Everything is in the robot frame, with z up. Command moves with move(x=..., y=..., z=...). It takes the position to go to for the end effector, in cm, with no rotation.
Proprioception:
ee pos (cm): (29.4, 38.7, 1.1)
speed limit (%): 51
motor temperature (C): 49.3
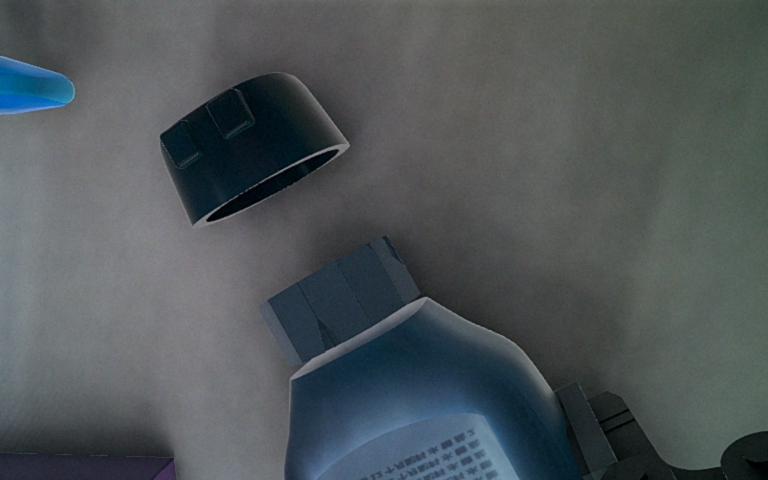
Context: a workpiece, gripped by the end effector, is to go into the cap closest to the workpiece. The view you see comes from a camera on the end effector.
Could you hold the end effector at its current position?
move(x=29.4, y=38.7, z=1.1)
